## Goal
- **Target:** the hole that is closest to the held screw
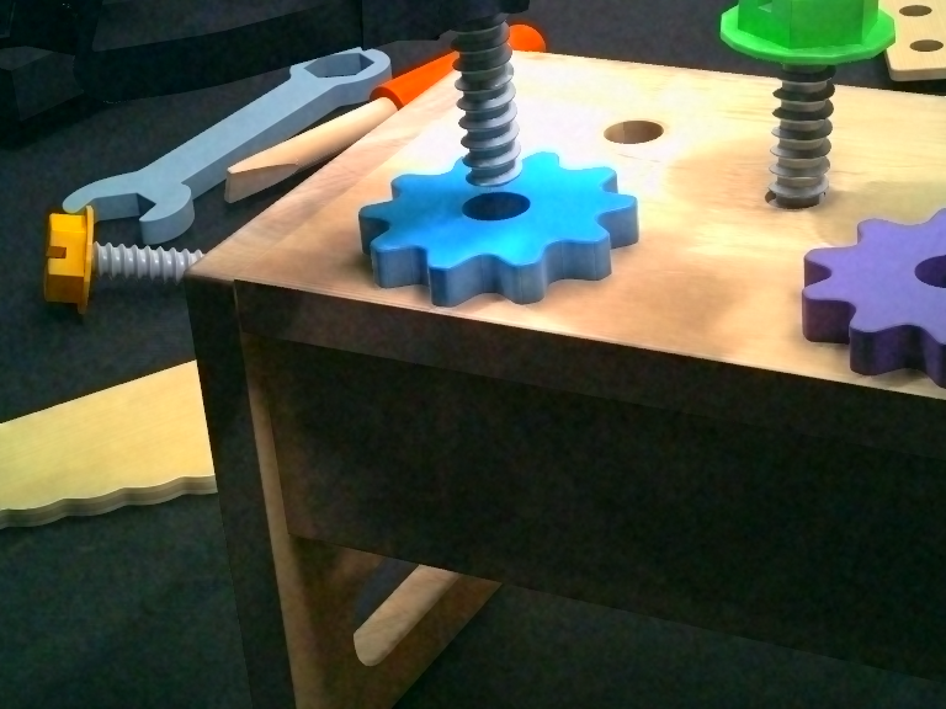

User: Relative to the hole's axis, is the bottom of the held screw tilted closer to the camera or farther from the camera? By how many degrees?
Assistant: farther, 3.5°

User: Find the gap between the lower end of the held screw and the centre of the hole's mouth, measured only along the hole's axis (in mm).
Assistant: 5.7 mm

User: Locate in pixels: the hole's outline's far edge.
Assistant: x=494, y=191

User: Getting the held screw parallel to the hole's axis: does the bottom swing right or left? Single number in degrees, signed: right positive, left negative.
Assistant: -0.4

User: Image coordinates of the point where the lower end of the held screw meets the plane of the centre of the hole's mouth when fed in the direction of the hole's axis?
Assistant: x=496, y=205

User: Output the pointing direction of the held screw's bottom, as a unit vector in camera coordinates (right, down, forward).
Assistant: [0.09, 0.85, 0.52]

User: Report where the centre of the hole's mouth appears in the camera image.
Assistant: x=495, y=205

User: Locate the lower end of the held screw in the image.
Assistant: x=493, y=179

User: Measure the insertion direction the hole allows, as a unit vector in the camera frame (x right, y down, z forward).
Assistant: [0.09, 0.88, 0.47]

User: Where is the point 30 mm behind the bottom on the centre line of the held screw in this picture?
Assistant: x=479, y=36
